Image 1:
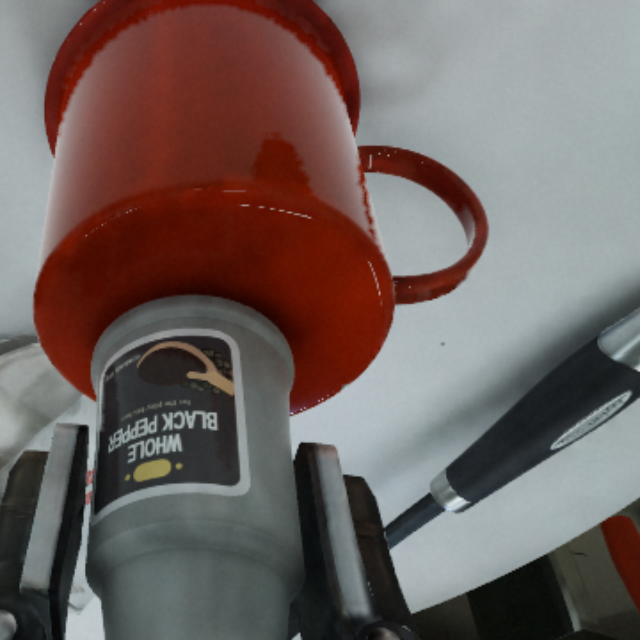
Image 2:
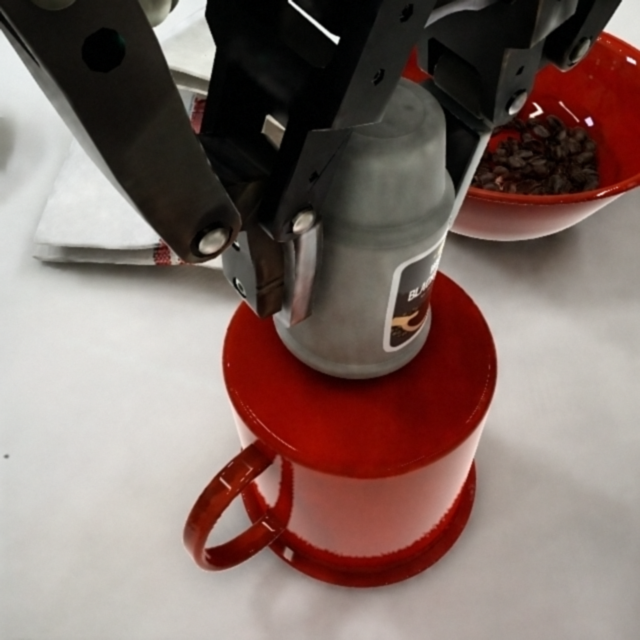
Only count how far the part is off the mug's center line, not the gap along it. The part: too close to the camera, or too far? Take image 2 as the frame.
Too far
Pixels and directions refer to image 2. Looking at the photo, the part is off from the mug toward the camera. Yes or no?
No
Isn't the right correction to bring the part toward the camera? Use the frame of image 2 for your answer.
Yes
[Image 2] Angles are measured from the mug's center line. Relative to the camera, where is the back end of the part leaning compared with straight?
Toward the camera
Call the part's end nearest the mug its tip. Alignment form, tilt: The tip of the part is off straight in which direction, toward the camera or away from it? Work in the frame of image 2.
The tip is off straight by 3° away from the camera.
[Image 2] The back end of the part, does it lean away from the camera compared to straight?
No
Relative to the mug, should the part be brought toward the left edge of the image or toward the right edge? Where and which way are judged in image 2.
It should be brought toward the right edge.
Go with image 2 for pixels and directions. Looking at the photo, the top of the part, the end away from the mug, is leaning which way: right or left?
right
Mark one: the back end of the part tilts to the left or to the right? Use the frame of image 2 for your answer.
right
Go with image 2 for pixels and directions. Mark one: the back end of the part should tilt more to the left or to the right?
left
